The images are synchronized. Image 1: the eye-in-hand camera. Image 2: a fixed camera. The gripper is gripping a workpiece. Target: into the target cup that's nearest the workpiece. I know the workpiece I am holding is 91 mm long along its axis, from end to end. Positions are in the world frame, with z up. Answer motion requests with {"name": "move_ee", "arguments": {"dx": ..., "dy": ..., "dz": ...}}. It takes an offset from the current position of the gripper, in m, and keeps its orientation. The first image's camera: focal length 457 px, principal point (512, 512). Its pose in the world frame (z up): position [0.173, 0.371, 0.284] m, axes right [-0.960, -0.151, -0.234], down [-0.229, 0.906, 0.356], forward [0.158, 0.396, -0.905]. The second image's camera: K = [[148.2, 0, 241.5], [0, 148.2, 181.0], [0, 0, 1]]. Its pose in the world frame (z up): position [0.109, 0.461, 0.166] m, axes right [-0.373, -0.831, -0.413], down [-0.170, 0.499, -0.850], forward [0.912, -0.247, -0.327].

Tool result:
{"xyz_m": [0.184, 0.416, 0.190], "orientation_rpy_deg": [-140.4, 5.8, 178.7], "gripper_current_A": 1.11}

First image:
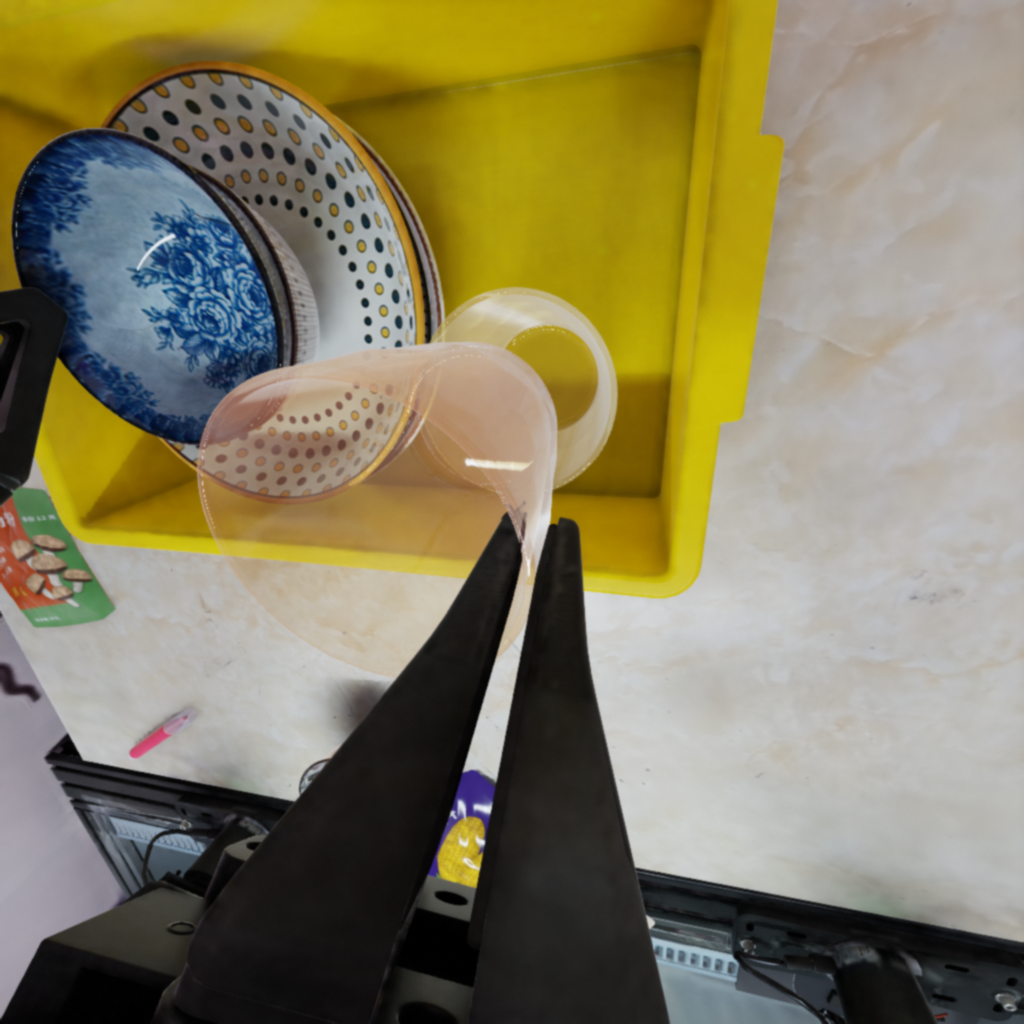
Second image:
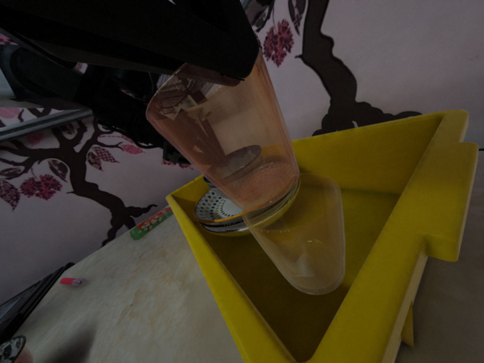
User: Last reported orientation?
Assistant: [-140.4, 5.8, 178.7]
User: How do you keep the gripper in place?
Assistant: {"name": "move_ee", "arguments": {"dx": 0.000, "dy": 0.000, "dz": 0.000}}
